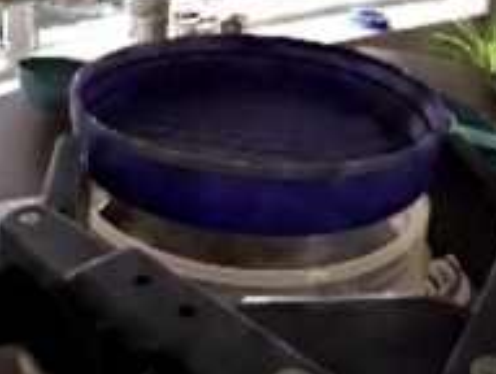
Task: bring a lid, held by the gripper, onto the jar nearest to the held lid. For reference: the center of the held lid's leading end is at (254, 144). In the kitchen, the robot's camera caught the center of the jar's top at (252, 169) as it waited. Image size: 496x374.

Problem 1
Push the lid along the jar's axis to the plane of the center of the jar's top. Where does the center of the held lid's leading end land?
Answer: (253, 159)
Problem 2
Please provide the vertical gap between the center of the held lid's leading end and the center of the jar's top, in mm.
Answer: 4.3 mm
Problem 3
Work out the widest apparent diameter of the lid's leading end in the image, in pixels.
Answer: 356 px
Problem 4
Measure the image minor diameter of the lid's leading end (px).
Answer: 153 px
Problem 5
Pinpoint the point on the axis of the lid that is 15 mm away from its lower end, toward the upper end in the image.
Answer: (258, 89)
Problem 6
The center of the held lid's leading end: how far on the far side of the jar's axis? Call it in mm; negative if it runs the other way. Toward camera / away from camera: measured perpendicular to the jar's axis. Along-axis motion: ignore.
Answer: 5.3
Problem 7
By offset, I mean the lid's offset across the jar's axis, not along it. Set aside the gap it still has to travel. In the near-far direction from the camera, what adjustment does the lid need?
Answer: Move it nearer the camera.
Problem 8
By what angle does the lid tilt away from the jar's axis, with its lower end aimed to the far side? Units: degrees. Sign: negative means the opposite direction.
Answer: -1
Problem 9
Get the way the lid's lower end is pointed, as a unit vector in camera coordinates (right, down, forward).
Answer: [0.01, 0.86, 0.50]
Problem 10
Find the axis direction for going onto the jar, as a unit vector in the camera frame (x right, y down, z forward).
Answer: [0.01, 0.85, 0.52]
